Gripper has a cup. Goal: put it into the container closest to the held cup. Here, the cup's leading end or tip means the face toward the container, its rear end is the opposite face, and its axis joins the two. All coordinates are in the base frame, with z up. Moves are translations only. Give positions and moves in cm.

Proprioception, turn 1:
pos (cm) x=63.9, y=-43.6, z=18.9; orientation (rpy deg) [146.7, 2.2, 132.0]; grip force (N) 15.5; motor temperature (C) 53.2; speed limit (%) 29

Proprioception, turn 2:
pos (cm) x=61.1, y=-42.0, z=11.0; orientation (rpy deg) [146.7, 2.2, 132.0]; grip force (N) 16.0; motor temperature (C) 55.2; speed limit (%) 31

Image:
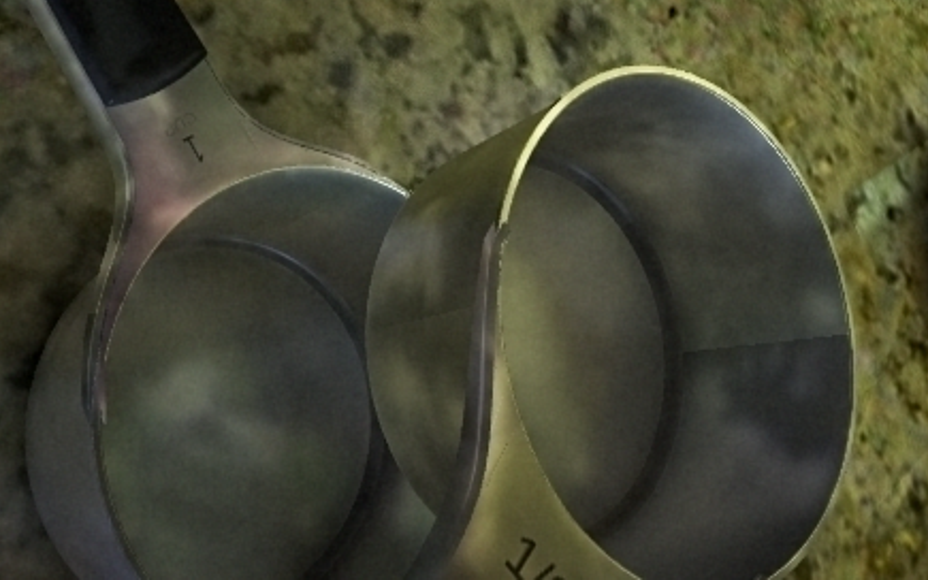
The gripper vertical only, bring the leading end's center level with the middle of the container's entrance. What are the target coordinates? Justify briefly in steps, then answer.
Now at x=61.1, y=-42.0, z=11.0
Move by x=0.0, y=0.0, z=-3.6
x: 61.1 + 0.0 = 61.1
y: -42.0 + 0.0 = -42.0
z: 11.0 - 3.6 = 7.4
Answer: x=61.1, y=-42.0, z=7.4
